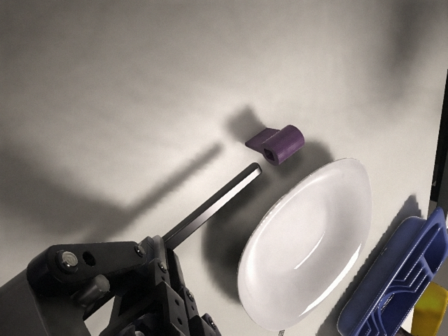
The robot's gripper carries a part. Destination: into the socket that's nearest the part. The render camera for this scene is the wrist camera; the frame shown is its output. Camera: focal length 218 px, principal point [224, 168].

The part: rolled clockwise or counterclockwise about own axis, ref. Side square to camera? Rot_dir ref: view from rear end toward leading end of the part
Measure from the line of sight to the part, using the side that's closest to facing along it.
clockwise

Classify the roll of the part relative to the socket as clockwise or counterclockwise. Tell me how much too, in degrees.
Hard to tell from this view: probably between 16° clockwise and 24° counterclockwise. I'd look again from closer, or from another side.

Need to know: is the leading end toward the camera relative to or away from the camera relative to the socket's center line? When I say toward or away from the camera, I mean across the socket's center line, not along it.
away

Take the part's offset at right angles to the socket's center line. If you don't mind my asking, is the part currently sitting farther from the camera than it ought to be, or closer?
farther

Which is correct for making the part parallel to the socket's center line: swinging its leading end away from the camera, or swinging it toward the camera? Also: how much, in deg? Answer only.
away, 3°

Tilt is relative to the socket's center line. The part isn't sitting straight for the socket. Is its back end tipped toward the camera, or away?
Away

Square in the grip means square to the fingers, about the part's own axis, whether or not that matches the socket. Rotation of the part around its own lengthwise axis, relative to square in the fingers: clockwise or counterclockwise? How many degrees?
Unclear from this view: probably between 46° clockwise and 6° clockwise. I'd look again from closer, or from another side.
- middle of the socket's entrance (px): [269, 154]
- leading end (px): [259, 166]
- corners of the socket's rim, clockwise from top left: [263, 148], [271, 151], [275, 161], [266, 158]
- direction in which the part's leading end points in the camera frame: [0.76, -0.61, 0.21]
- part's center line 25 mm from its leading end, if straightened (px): [235, 183]
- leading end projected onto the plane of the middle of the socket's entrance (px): [269, 158]
